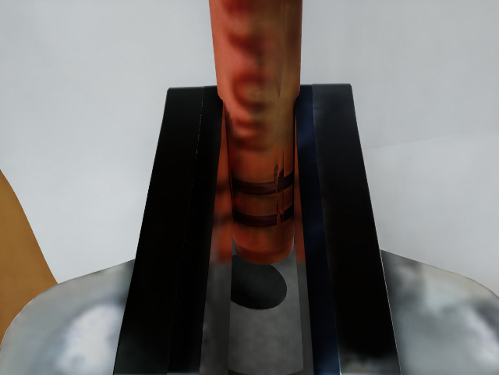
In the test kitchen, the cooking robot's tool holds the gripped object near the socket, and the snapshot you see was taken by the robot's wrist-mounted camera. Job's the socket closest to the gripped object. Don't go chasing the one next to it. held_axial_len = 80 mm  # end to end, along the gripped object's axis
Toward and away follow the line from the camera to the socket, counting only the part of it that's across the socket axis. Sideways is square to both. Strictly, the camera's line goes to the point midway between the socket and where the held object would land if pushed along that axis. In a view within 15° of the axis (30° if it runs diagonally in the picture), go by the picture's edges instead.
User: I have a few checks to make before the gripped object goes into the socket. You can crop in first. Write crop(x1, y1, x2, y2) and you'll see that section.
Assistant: crop(189, 65, 499, 375)
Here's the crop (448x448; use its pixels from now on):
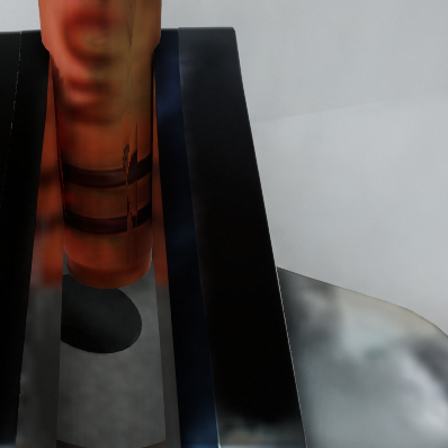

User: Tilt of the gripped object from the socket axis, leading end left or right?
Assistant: right

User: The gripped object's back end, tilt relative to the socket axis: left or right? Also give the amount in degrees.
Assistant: left, 19 deg

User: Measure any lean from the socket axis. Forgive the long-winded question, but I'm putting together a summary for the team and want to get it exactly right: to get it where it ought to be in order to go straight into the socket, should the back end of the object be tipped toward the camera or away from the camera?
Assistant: Away

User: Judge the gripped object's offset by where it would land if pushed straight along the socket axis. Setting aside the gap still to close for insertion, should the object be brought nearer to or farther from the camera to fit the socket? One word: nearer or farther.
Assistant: nearer

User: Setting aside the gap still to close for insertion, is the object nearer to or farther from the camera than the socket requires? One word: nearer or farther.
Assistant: farther

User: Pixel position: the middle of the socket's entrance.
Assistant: x=89, y=312

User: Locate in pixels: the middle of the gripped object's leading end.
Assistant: x=108, y=263

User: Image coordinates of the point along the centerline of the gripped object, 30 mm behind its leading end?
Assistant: x=99, y=37

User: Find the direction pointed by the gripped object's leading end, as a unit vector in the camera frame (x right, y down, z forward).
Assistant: [0.04, 0.71, 0.70]

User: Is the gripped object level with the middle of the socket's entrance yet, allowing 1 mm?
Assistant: no

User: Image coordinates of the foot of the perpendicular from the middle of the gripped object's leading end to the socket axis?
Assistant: x=107, y=278

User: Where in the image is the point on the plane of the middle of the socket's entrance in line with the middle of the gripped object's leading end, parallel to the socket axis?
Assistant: x=90, y=297
